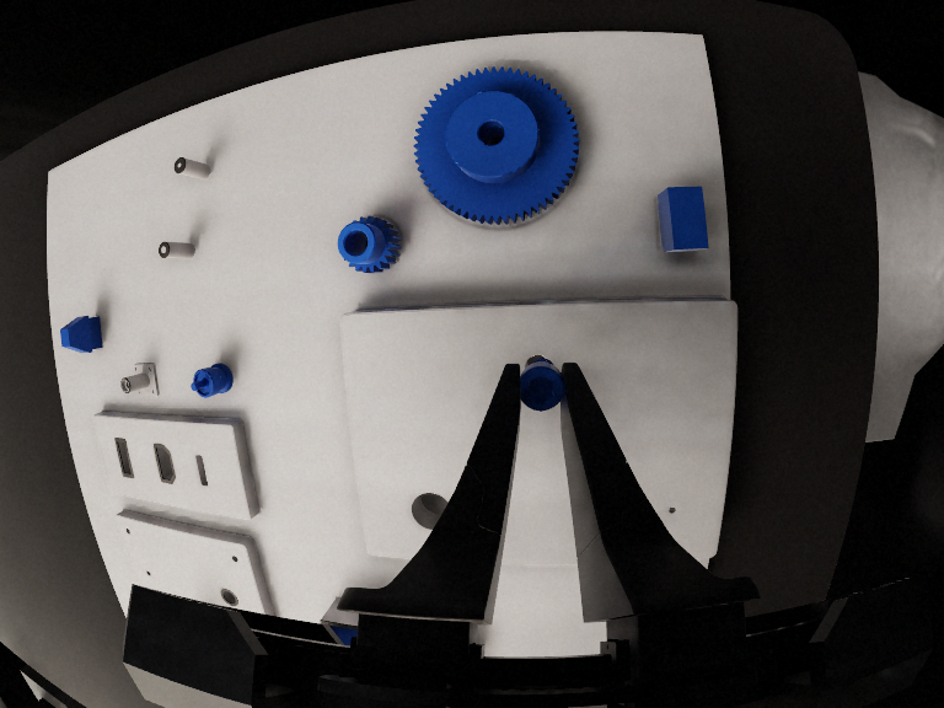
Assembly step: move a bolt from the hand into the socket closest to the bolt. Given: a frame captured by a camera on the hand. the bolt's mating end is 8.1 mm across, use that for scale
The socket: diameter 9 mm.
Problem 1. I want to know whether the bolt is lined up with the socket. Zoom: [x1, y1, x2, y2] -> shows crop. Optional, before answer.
[480, 320, 610, 450]
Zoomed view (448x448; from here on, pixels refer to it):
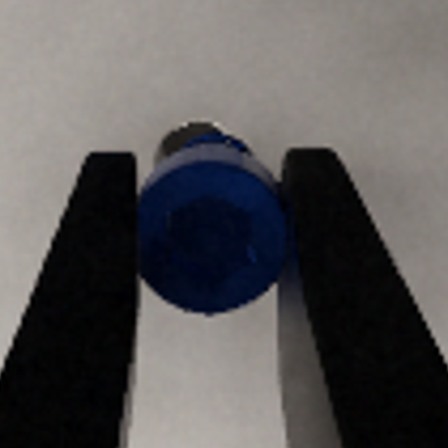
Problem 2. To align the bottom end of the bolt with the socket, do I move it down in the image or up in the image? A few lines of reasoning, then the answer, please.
Leading end at (215, 173), socket at (198, 164)
Gap along the axis ≈ 13.2 mm
Pushed straight in, it lands at (218, 150)
Its miss has a component of 15.4 px up in the image
Scale that way ≈ 9.45 px/mm
Offset = 15.4 / 9.45 = 1.6 mm
Answer: Down
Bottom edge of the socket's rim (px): (197, 207)
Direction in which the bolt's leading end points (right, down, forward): [0.16, -0.16, 0.97]
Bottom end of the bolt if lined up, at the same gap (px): (194, 189)
